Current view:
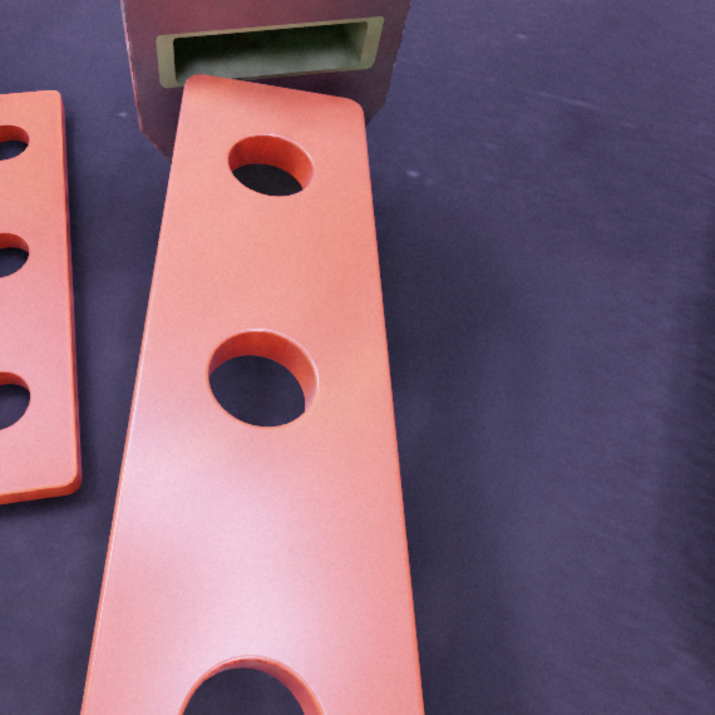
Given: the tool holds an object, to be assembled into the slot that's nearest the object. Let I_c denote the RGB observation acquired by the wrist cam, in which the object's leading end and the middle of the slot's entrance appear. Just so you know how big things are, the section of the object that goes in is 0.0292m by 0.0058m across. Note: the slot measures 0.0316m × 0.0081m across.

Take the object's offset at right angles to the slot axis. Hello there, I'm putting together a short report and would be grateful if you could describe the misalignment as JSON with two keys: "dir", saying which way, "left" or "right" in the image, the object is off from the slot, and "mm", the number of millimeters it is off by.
{"dir": "left", "mm": 2.1}
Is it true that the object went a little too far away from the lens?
Yes
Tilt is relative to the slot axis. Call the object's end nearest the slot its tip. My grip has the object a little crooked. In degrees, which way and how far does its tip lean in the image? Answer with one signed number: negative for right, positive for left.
-12.1°
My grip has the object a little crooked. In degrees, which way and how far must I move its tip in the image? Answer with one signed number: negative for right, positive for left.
12.1°
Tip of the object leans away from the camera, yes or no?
Yes
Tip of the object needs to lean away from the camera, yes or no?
No
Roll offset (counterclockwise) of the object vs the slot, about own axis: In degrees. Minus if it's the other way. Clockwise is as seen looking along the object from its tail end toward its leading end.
-7.0
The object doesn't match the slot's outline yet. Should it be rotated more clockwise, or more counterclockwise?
It should be rotated more counterclockwise.
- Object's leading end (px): (272, 100)
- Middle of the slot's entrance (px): (270, 53)
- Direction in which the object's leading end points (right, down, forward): [0.05, -0.84, 0.54]
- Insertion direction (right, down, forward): [-0.18, -0.84, 0.50]
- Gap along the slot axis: 5.6 mm
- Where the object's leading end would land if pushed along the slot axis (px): (265, 78)
